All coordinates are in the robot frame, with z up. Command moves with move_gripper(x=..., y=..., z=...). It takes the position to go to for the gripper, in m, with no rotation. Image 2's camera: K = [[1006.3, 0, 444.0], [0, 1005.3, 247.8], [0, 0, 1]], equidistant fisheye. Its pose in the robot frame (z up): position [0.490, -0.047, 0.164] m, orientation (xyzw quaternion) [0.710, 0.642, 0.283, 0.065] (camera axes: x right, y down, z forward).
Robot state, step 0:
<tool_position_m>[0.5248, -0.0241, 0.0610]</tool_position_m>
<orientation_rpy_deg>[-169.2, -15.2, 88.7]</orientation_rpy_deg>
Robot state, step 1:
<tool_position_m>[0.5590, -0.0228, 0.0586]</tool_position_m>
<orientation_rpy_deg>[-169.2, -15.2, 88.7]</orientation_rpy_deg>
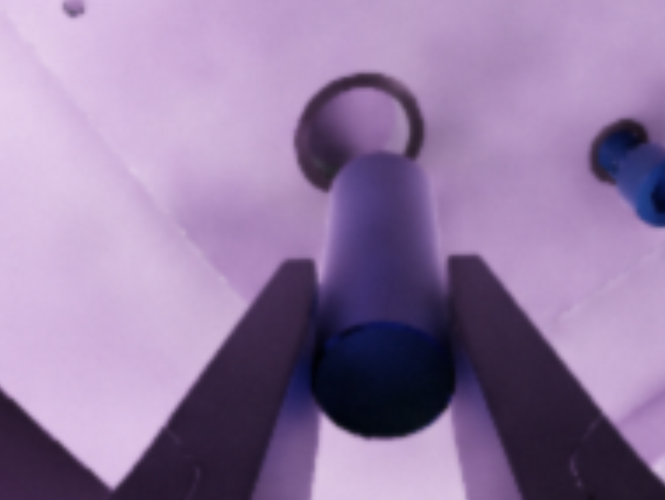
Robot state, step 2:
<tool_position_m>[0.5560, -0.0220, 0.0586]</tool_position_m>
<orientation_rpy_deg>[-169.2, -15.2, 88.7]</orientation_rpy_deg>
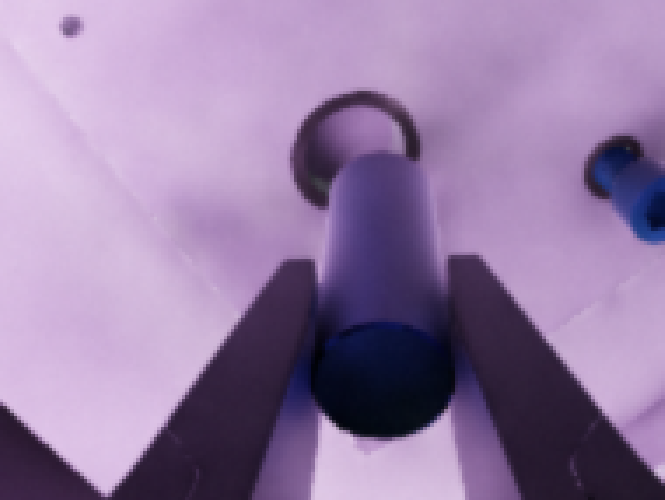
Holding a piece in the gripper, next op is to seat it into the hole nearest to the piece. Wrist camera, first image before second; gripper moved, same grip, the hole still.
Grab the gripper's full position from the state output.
[0.5560, -0.0220, 0.0586]
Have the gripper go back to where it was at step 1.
move_gripper(x=0.5590, y=-0.0228, z=0.0586)
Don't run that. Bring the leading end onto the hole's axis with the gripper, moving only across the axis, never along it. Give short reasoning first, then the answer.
Now at [0.5560, -0.0220, 0.0586]
Move by [-0.0015, -0.0005, 0.0000]
x: 0.5560 - 0.0015 = 0.5545
y: -0.0220 - 0.0005 = -0.0225
z: 0.0586 + 0.0000 = 0.0586
Answer: move_gripper(x=0.5545, y=-0.0225, z=0.0586)
